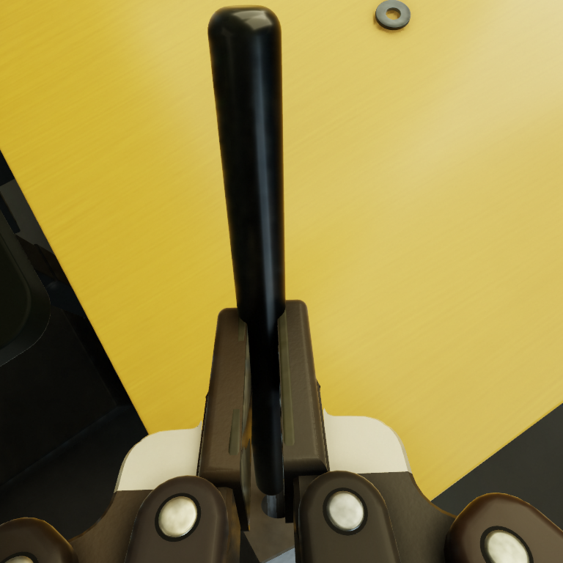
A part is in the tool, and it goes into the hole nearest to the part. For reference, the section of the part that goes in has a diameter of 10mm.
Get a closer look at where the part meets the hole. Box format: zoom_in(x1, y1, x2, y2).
zoom_in(180, 393, 350, 563)
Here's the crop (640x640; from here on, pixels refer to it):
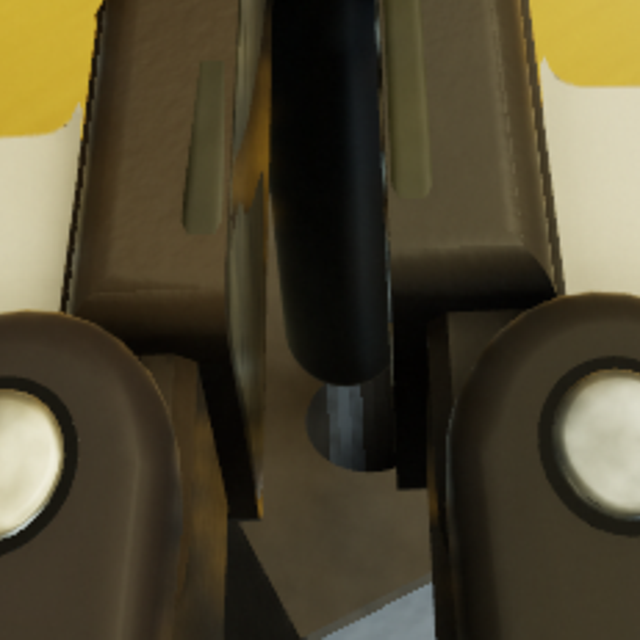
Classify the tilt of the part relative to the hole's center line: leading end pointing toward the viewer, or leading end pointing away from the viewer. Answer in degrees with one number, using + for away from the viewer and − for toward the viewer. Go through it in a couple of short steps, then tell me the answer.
If it were straight, the part would be seen about 48° from end-on
It's seen about 27° from end-on
Its rear end leans 48 - 27 = 21° toward the viewer, so its leading end points away from the viewer
So: 21
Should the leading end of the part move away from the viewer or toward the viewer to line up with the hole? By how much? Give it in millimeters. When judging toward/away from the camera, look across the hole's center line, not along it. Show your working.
Leading end at x=347, y=339, hole at x=372, y=417
Gap along the axis ≈ 6.3 mm
Pushed straight in, it lands at x=350, y=401
Its miss has a component of 17.1 px away from the viewer
Scale that way ≈ 9.54 px/mm
Offset = 17.1 / 9.54 = 1.8 mm
So: 1.8 mm toward
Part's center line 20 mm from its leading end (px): x=339, y=202
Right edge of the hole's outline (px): x=438, y=412
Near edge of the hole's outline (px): x=375, y=472
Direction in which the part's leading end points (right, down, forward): [0.02, 0.80, 0.60]
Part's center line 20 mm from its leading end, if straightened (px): x=335, y=130
